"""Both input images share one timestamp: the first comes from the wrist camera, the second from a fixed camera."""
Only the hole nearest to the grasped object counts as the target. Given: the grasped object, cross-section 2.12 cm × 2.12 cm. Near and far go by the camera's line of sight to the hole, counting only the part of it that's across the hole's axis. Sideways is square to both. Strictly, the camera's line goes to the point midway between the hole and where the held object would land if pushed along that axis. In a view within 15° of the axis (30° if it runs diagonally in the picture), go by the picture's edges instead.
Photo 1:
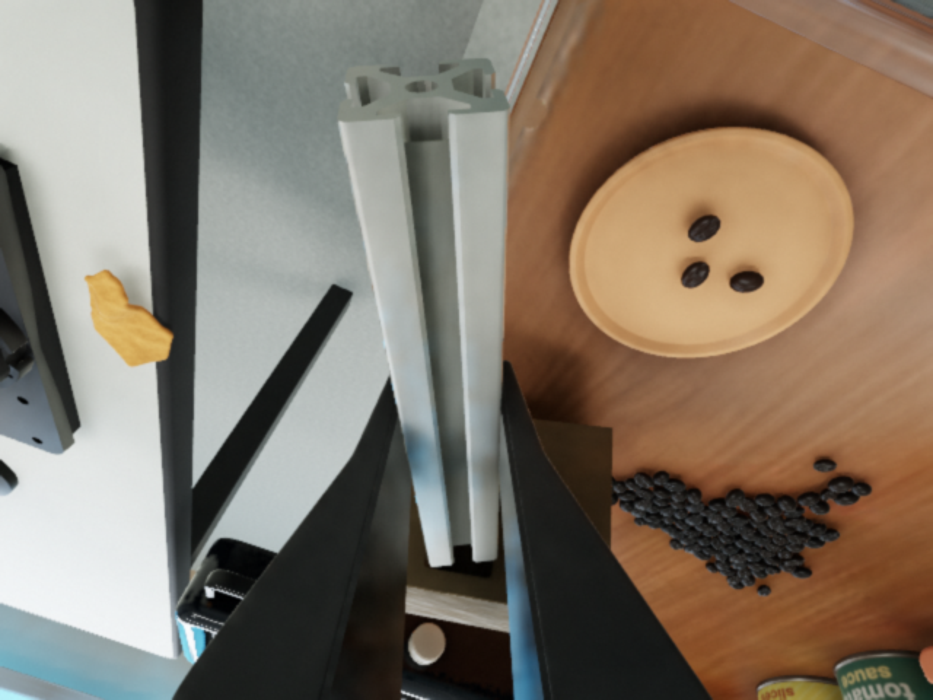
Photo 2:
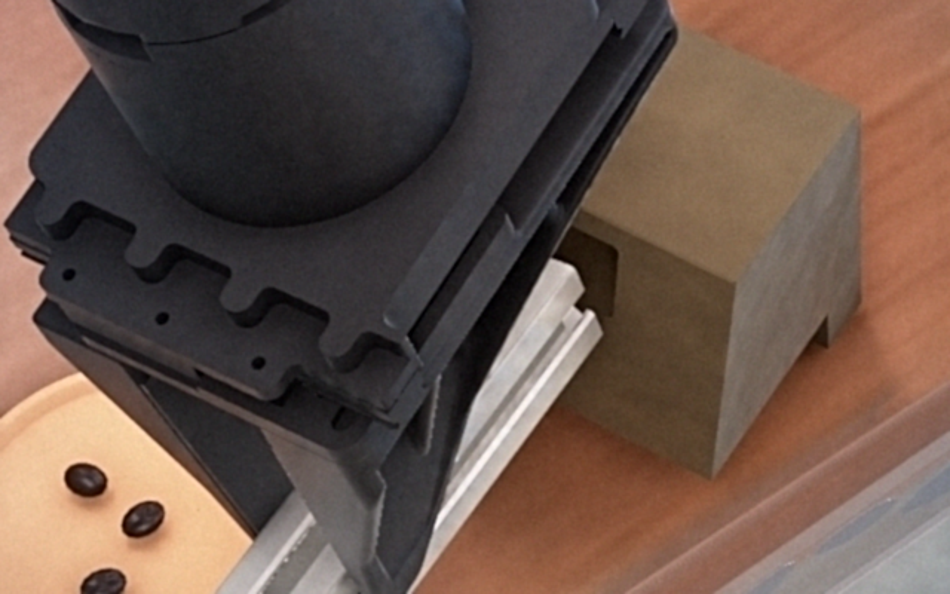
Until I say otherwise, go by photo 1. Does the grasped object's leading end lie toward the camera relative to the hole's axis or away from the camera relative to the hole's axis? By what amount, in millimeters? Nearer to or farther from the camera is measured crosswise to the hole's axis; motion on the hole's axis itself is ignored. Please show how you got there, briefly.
Photo 1: leading end at x=460, y=530, hole at x=462, y=537
Photo 2: leading end at x=544, y=285, hole at x=565, y=259
Let g be the gap along the axis, d the offset away from photo 1's camera, and s the offset to the right in photo 1
s ≈ 0.0 mm
In photo 1 it looks 2.3 mm out along the axis: 0.32 g + 0.95 d = 2.3
In photo 2 it looks 6.3 mm out along the axis: 0.84 g + 0.36 d + 0.4 s = 6.3
Solving: g = 7.6 mm, d = -0.1 mm
Answer: Toward, 0.1 mm

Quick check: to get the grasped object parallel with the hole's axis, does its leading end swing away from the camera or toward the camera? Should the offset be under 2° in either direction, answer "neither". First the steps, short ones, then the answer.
Leading end at x=460, y=530
50 mm back along its center line: x=452, y=440
If it were straight, that would be at x=438, y=461
The difference has a component of 16.4 px away from the camera
At about 3.63 px/mm, that's 16.4 / 3.63 = 4.5 mm
Its tail end leans asin(4.5 / 50) = 5° that way, so its leading end points toward the camera
Answer: Away

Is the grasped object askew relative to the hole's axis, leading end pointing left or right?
Left

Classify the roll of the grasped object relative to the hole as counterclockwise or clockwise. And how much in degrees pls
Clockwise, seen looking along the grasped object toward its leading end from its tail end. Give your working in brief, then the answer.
Across its leading end, its midline runs from x=427, y=534 to x=493, y=526
Matched to the hole, that would run from x=428, y=524 to x=493, y=536
So it's rolled about 17° counterclockwise
Answer: Counterclockwise, 17°
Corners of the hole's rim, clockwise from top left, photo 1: x=437, y=500, x=500, y=509, x=490, y=578, x=422, y=566
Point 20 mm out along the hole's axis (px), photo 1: x=455, y=516
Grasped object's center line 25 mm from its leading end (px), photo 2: x=471, y=383
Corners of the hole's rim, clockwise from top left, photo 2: x=516, y=198, x=619, y=249, x=613, y=319, x=513, y=270
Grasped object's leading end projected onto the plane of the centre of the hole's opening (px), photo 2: x=565, y=259
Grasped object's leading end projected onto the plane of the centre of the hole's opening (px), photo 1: x=463, y=538
